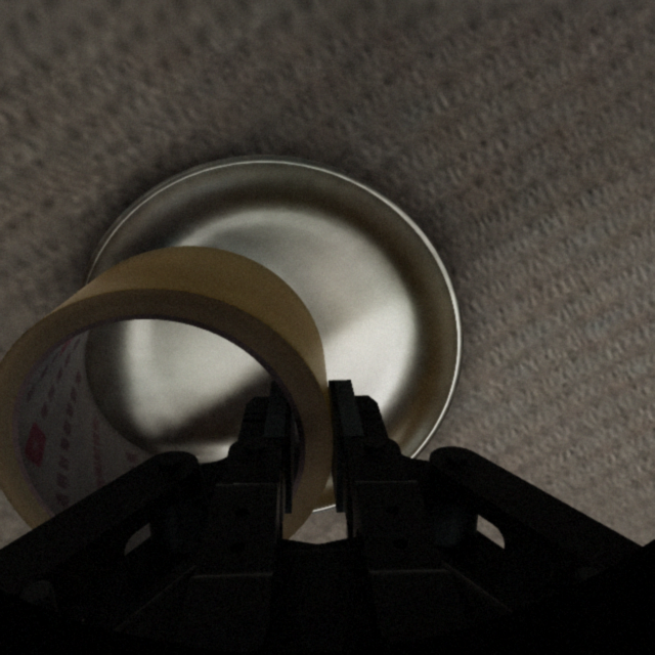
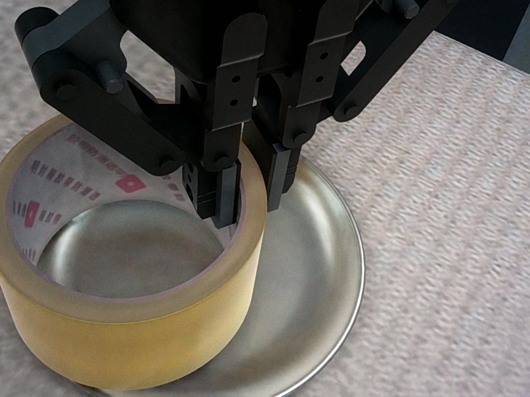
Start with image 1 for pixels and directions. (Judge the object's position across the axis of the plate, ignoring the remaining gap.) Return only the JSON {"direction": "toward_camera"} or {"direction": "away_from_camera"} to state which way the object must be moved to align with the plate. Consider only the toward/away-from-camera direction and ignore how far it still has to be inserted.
{"direction": "toward_camera"}
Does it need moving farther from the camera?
No.
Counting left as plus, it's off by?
24.2 mm
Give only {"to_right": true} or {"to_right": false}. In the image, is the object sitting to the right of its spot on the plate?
{"to_right": false}
